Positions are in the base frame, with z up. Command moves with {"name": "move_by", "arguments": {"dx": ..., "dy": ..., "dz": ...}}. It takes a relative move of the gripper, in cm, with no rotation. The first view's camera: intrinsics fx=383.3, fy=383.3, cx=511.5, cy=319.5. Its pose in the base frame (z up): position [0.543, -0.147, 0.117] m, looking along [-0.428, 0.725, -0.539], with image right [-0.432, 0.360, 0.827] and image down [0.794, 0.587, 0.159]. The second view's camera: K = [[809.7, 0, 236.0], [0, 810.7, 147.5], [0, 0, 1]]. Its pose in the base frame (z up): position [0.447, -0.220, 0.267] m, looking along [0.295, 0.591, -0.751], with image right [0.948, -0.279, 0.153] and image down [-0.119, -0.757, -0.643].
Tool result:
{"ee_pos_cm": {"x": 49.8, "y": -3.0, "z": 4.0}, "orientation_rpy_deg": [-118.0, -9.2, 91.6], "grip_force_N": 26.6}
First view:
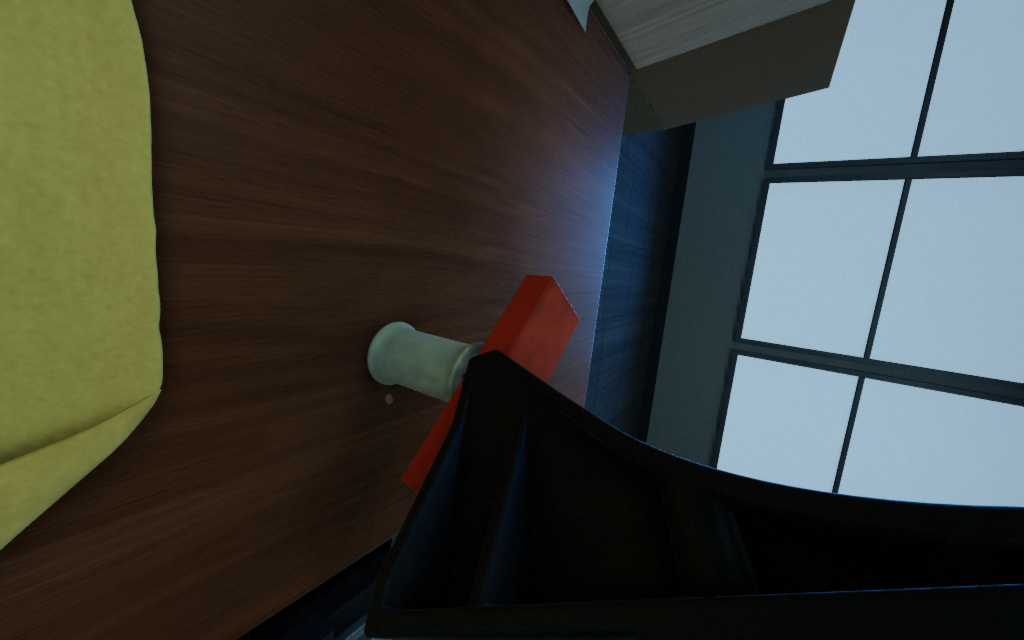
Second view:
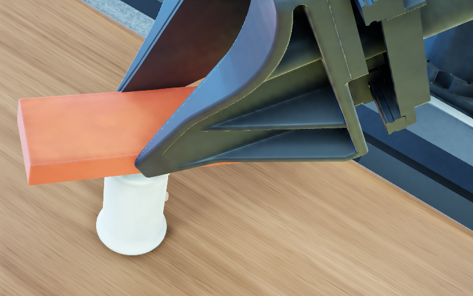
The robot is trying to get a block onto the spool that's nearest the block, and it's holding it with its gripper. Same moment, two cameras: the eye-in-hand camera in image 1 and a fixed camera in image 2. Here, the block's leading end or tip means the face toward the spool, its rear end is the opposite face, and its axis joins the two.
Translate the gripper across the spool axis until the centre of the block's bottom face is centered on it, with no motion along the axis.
{"name": "move_by", "arguments": {"dx": 0.0, "dy": 0.0, "dz": 0.0}}
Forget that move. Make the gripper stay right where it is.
{"name": "move_by", "arguments": {"dx": 0.0, "dy": 0.0, "dz": 0.0}}
